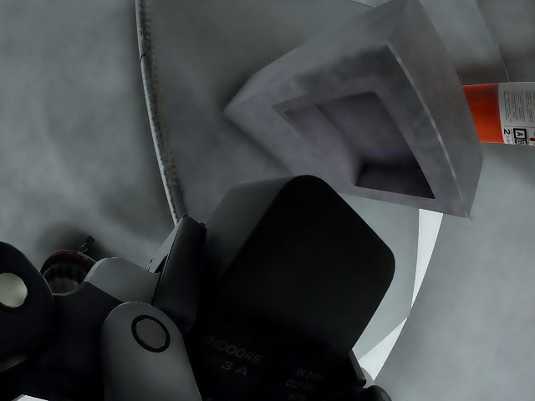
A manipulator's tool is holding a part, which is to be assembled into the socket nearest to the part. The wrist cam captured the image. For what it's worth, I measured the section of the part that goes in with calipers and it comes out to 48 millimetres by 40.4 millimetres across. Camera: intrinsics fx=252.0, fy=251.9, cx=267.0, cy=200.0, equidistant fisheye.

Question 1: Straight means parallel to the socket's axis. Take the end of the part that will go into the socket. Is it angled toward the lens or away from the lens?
Away from the lens
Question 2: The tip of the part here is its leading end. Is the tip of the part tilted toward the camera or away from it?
away
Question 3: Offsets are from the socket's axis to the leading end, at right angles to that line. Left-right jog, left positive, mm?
-2.4 mm
